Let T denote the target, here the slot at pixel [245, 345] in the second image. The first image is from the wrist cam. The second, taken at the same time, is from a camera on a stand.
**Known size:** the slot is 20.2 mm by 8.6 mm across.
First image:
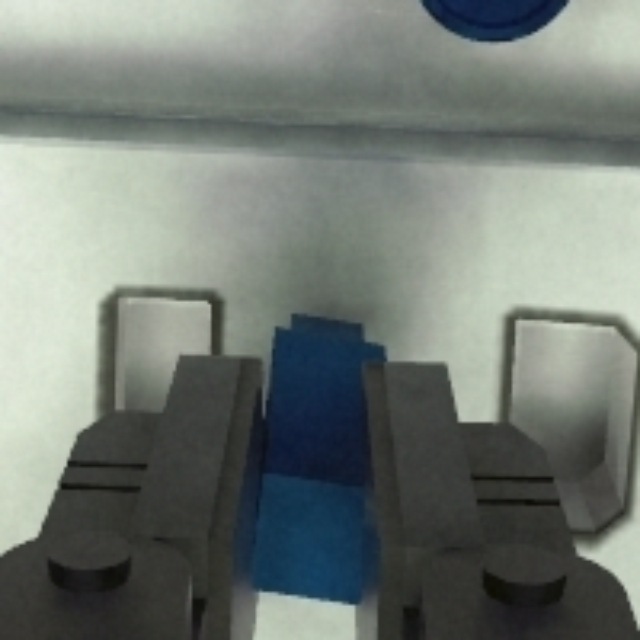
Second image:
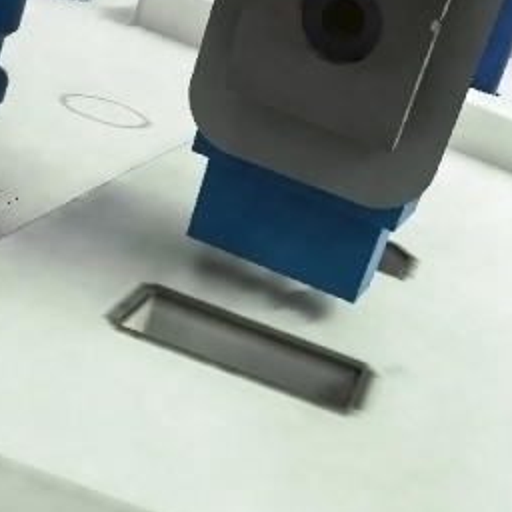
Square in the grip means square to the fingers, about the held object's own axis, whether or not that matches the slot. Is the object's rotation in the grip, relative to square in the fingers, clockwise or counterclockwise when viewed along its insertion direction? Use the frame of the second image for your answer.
Clockwise
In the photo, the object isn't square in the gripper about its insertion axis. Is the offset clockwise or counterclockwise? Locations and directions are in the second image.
Clockwise
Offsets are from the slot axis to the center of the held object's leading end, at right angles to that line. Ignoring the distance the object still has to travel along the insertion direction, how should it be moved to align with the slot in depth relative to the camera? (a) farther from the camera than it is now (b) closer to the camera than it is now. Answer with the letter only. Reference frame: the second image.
b
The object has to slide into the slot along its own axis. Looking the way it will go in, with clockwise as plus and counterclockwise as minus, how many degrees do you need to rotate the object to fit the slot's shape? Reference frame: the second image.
-4°
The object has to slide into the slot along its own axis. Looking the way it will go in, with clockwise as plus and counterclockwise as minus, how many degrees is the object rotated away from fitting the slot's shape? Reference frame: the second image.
+4°
